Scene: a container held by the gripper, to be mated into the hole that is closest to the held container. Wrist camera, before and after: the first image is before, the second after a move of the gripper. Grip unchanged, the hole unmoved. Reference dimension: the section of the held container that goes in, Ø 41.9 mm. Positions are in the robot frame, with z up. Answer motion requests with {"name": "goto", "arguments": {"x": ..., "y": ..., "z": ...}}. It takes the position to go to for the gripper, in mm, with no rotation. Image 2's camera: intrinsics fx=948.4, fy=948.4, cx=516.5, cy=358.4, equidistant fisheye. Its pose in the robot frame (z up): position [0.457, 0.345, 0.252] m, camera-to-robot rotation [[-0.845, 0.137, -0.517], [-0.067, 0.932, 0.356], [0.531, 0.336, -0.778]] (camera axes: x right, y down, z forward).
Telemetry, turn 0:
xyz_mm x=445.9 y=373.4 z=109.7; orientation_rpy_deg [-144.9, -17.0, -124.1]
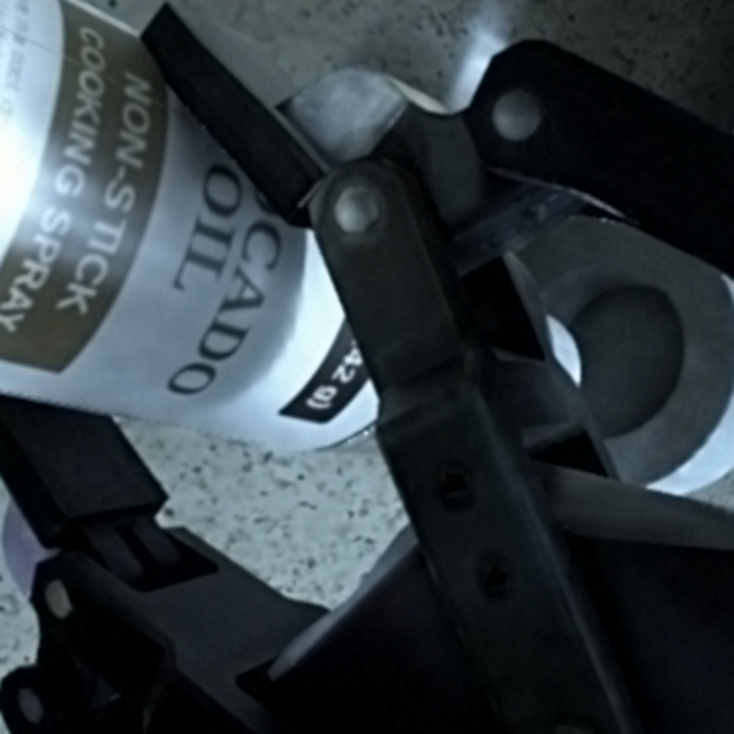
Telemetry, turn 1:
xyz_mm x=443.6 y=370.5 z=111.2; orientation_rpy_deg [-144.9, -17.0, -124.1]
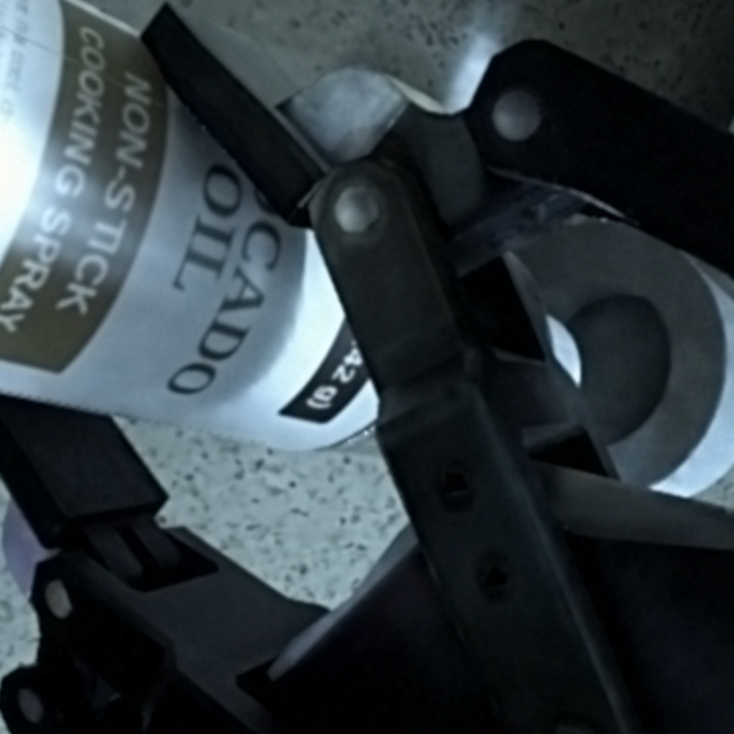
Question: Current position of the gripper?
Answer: x=443.6 y=370.5 z=111.2

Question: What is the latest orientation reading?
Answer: [-144.9, -17.0, -124.1]

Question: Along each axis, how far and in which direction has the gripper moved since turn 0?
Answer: x=-2.3 y=-2.9 z=1.5
